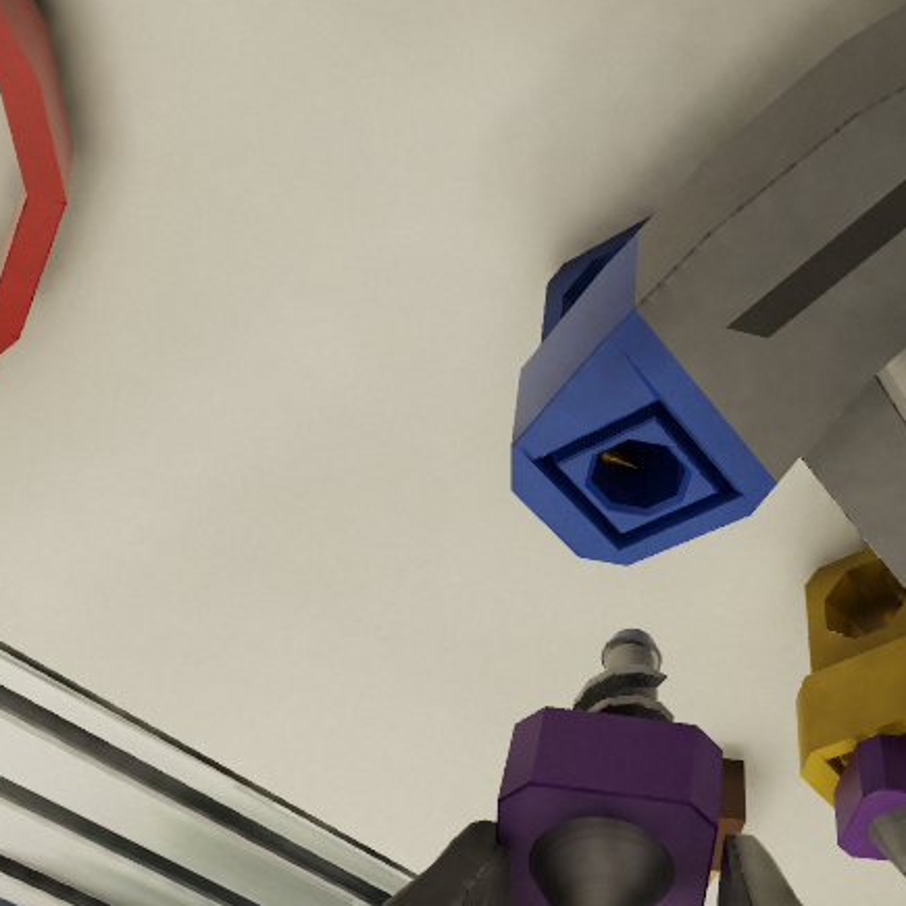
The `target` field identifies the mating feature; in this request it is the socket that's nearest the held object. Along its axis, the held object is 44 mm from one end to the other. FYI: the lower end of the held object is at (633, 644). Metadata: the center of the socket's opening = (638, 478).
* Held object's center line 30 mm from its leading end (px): (606, 836)
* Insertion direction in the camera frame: [0.02, -0.75, 0.66]
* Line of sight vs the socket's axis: 44 deg
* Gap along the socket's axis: 31 mm
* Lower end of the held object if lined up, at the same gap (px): (632, 660)
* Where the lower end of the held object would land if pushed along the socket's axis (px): (639, 461)
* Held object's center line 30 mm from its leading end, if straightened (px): (626, 871)
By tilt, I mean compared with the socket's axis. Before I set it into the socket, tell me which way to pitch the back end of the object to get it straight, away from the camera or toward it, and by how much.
Away from the camera by 11°
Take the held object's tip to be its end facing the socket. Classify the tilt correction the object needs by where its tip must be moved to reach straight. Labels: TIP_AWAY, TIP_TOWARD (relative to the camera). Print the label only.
TIP_TOWARD
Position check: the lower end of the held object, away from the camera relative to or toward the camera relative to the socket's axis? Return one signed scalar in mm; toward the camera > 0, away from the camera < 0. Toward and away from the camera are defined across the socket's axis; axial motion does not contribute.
3
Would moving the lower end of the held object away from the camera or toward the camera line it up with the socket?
Away
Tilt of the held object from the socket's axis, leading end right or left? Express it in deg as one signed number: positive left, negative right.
-4
